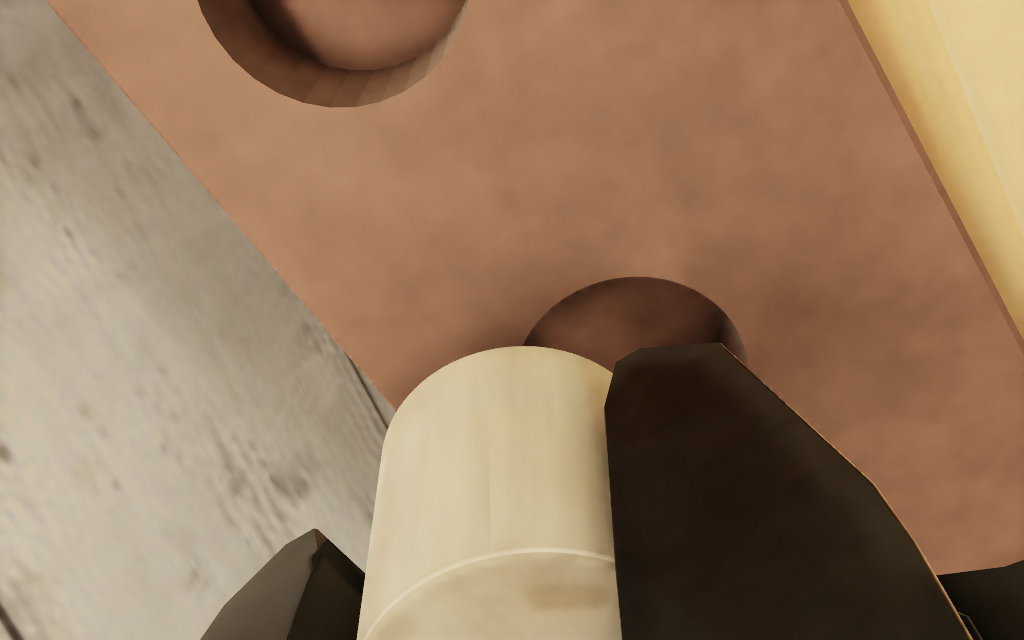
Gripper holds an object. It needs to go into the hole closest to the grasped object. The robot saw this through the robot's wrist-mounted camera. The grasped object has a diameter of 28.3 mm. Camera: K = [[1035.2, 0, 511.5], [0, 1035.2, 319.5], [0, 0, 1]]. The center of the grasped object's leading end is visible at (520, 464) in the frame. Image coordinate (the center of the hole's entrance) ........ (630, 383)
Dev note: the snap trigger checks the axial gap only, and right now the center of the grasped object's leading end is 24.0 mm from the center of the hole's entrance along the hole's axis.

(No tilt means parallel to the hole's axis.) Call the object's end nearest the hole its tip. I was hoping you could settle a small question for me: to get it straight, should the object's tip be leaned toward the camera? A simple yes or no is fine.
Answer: No

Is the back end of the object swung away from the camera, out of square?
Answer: Yes

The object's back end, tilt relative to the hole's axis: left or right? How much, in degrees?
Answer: Right, 1 deg

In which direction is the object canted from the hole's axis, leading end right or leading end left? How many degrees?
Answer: Left, 1 deg

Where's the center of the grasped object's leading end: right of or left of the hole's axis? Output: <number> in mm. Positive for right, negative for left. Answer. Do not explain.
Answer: -13

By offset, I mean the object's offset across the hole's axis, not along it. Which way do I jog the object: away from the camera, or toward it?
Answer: away

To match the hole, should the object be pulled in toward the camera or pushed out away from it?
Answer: Pushed out
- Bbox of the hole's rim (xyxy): [514, 277, 748, 479]
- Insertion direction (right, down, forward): [0.00, -0.44, 0.90]
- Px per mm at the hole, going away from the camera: 6.9
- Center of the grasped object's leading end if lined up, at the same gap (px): (655, 497)
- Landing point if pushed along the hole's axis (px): (518, 353)
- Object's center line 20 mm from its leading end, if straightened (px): (523, 597)
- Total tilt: 2 deg
